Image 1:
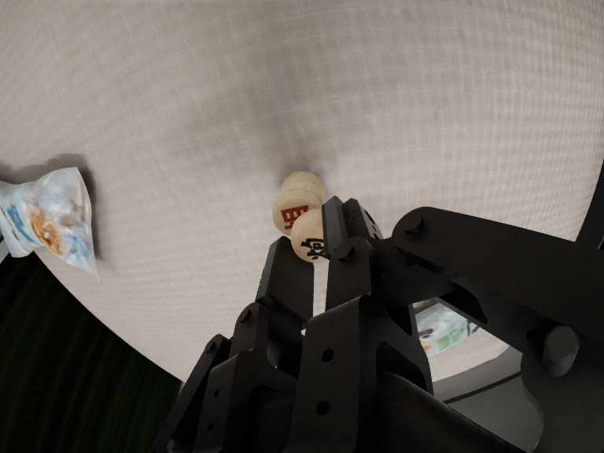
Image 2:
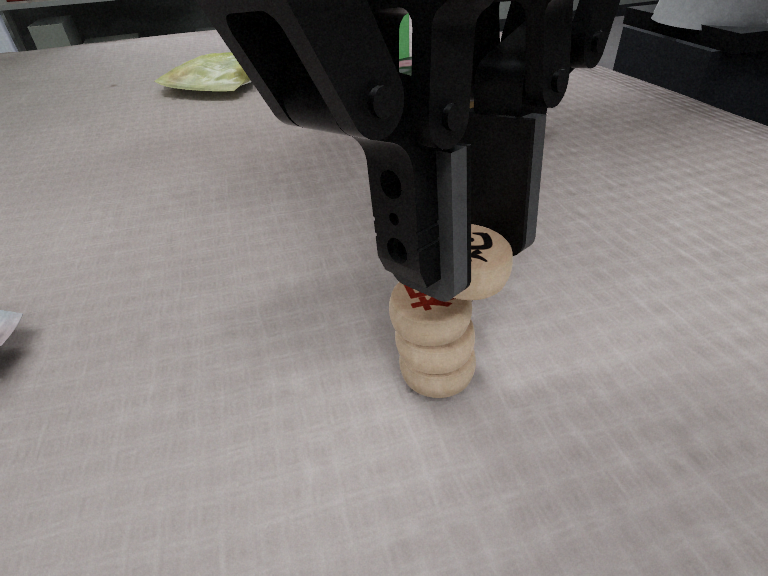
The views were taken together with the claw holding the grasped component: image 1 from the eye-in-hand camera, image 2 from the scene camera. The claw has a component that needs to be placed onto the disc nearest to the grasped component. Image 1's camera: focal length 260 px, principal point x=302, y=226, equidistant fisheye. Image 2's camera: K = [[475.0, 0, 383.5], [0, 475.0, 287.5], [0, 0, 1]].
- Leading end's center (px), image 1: x=317, y=229
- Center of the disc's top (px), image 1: x=297, y=219
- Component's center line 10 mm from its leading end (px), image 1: x=320, y=243
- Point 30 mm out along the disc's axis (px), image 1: x=295, y=266
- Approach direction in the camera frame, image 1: [0.00, -0.61, 0.79]
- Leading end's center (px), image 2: x=463, y=275
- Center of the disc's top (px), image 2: x=430, y=293
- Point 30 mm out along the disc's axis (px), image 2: x=432, y=201
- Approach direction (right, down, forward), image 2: [0.04, 0.78, 0.62]
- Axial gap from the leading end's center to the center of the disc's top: 6 mm
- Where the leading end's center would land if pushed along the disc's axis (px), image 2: x=462, y=293
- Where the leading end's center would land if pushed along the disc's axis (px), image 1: x=316, y=220
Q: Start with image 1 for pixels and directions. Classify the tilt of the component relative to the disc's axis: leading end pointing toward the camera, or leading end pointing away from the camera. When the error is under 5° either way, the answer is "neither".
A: neither
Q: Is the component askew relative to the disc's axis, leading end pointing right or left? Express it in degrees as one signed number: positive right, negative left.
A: -4
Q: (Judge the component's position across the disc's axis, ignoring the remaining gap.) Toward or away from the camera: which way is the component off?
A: Away from the camera
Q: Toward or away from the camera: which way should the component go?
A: Toward the camera
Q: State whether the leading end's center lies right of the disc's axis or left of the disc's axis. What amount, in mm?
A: Right, 9 mm
